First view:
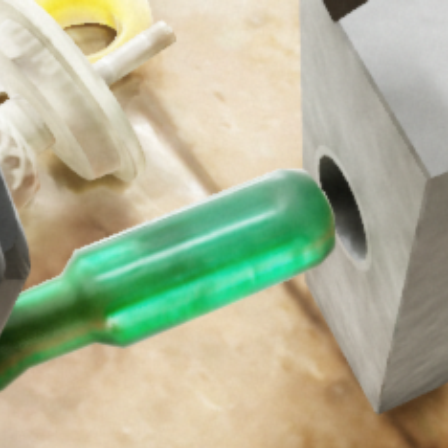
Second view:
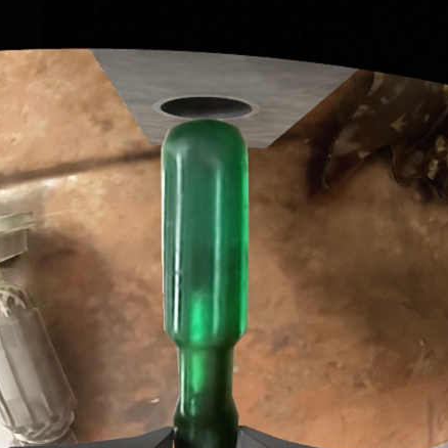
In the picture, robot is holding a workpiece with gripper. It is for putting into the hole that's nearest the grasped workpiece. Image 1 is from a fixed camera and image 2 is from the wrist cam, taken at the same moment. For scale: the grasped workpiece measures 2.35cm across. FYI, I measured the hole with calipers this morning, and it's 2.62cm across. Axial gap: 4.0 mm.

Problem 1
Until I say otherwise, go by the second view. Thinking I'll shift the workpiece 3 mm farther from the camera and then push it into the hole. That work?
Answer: Yes. It's already straight, so go ahead.
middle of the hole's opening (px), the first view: (342,210)
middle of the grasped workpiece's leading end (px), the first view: (326,207)
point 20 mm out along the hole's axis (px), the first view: (267,239)
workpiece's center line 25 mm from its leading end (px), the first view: (231,245)
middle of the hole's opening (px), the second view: (206,109)
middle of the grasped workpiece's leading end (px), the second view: (204,120)
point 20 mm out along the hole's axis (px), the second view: (205,179)
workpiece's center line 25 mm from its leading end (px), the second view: (205,211)
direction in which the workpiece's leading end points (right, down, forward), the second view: [0.00, -1.00, 0.06]
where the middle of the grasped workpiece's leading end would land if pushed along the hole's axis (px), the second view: (204,106)
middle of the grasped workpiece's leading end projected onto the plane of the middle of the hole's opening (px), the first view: (341,201)
